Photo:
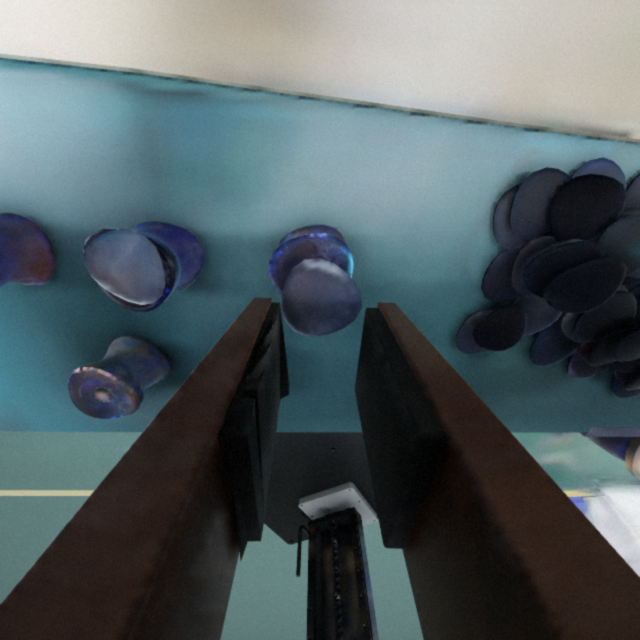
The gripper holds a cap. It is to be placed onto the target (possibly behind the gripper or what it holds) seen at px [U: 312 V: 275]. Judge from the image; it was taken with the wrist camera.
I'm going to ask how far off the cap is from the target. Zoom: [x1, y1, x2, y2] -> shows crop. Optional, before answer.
[210, 170, 410, 370]
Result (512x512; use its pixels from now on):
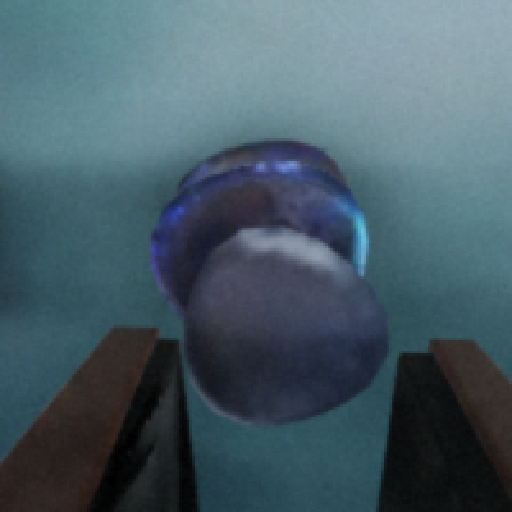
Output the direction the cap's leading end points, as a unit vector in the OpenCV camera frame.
[-0.02, -0.37, 0.93]
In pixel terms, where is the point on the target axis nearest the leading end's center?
x=261, y=295
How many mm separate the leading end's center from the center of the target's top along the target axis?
8 mm
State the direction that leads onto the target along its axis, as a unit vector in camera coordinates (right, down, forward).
[-0.02, -0.44, 0.90]
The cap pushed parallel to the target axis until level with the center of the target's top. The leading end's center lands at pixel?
x=280, y=304
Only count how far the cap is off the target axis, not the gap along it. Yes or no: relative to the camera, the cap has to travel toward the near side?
Yes
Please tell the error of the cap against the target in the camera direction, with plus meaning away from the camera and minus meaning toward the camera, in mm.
+4 mm
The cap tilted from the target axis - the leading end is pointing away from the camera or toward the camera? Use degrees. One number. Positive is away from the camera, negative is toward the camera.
+4
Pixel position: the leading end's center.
x=281, y=331
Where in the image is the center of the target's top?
x=262, y=271
